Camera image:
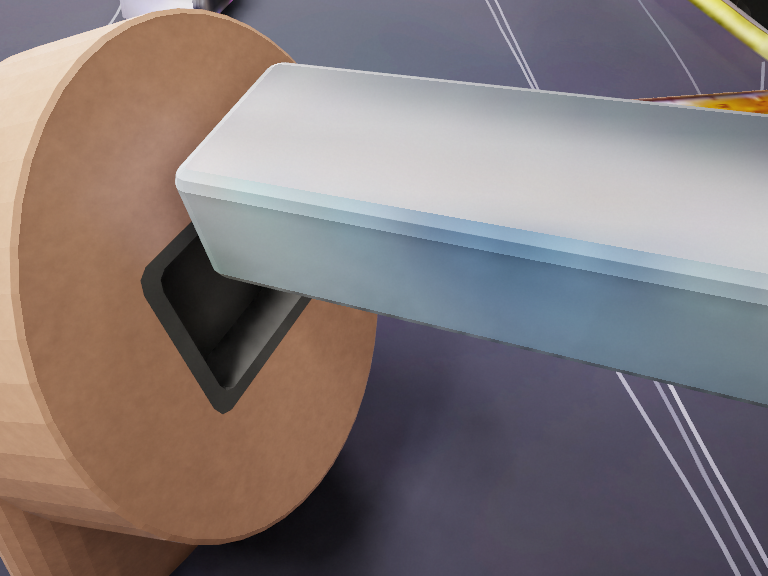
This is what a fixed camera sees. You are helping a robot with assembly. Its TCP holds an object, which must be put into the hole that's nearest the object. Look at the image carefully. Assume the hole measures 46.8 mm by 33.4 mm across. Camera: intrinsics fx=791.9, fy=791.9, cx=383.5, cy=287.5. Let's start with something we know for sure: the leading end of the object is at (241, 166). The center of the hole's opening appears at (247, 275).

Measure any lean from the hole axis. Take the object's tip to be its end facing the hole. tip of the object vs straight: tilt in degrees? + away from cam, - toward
-5°

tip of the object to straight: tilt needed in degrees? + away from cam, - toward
+5°

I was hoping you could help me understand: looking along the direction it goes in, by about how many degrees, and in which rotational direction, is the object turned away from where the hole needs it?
9° counterclockwise

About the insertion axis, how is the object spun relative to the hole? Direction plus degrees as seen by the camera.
CCW 9°

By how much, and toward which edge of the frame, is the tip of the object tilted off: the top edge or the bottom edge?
15° toward the top edge

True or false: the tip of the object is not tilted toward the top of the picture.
False

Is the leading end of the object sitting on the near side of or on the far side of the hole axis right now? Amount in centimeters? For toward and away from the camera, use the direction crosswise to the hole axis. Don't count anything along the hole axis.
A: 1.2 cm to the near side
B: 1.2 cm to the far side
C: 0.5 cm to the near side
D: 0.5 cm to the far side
A

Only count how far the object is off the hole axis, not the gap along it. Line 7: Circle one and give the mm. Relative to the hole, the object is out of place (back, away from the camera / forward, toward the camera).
Forward, toward the camera, 12 mm

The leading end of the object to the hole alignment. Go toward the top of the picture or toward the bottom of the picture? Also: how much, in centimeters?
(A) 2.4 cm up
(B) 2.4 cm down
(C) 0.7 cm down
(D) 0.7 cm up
B

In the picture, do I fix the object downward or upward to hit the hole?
Fix it downward in the picture.
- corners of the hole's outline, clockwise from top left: (266, 164), (318, 273), (226, 397), (155, 278)
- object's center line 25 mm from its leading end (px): (344, 184)
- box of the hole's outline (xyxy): [155, 164, 318, 397]
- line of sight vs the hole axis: 50 degrees
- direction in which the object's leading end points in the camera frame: [-0.90, -0.20, 0.39]
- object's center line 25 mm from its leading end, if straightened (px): (339, 151)
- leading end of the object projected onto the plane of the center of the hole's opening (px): (199, 172)
